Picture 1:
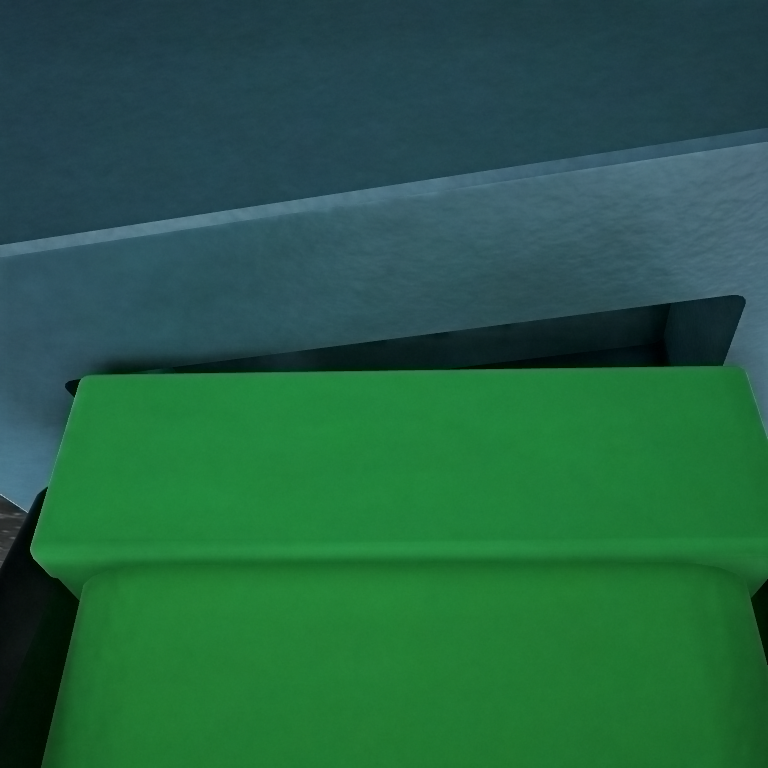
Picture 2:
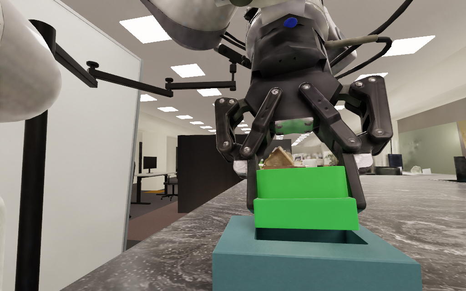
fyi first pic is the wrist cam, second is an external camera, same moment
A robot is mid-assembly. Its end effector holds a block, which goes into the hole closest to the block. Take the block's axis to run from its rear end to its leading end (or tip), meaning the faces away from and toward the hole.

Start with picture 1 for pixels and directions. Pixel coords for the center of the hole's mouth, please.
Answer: [411, 422]
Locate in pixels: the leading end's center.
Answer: [409, 453]
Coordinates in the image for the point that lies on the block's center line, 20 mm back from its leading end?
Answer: [411, 636]
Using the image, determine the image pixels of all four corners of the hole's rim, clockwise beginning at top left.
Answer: [58, 381], [749, 292], [690, 454], [188, 507]
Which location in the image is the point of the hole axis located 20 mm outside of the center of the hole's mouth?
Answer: [422, 596]
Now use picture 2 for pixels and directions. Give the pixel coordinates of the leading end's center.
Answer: [302, 223]
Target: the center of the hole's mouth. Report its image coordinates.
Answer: [303, 231]
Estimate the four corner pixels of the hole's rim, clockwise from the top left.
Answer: [255, 222], [345, 225], [369, 244], [254, 239]
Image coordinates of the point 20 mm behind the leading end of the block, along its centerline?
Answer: [300, 194]
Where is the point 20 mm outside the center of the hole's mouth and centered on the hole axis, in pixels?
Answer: [302, 202]
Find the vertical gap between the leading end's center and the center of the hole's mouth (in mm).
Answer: 4.9 mm
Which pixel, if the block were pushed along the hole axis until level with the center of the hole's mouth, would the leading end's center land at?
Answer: [302, 230]
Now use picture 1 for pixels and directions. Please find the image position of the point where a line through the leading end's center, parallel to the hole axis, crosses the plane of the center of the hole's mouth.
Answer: [407, 414]
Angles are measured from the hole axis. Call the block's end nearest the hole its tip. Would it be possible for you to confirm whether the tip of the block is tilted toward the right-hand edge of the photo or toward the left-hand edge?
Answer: It is tilted toward the right-hand edge.
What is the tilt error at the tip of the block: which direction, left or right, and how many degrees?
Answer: Right, 3°
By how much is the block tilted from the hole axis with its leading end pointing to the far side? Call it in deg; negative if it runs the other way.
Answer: 5
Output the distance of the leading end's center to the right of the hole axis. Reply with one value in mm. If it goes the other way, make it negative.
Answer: -0.4
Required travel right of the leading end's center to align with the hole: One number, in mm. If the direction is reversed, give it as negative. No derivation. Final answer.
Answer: 0.4
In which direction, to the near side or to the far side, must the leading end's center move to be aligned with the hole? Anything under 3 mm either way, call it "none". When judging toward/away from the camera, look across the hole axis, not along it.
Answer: none
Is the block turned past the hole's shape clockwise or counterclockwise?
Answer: clockwise
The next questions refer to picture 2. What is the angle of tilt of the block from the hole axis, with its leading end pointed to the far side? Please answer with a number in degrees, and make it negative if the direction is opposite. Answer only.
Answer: -5
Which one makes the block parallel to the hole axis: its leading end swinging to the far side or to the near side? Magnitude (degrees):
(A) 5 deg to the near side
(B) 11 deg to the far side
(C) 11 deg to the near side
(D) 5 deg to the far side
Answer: D
